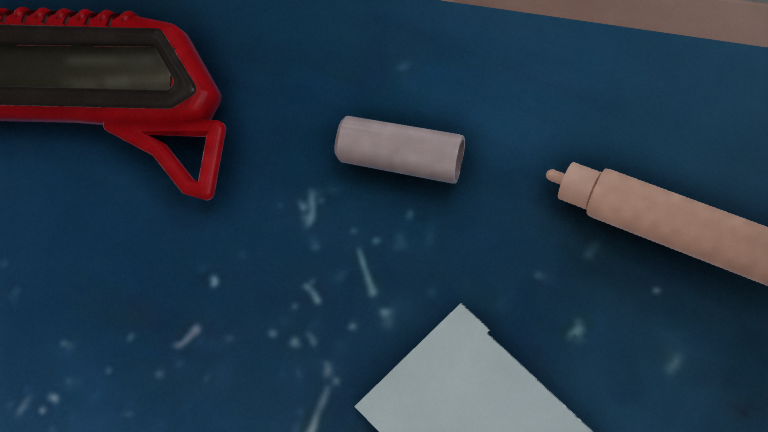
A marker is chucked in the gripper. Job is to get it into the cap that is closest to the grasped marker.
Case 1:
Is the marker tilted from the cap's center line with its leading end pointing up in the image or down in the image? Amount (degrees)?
11 degrees up
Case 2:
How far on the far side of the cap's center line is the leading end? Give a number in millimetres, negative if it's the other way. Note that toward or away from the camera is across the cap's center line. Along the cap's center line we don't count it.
+2.0
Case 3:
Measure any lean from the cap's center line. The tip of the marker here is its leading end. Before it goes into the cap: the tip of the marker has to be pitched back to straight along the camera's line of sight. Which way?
Toward the lens
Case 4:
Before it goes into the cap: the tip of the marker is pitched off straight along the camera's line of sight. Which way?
Away from the lens
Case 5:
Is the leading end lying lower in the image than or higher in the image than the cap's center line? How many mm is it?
0.5 mm higher
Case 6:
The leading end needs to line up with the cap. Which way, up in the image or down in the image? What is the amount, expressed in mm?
0.5 mm down
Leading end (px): (546, 173)
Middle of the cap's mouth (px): (459, 159)
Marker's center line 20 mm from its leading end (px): (630, 204)
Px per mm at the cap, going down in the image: 4.3
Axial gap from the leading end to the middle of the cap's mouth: 20.1 mm
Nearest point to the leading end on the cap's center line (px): (545, 175)
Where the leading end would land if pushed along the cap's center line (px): (461, 157)
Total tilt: 15 degrees
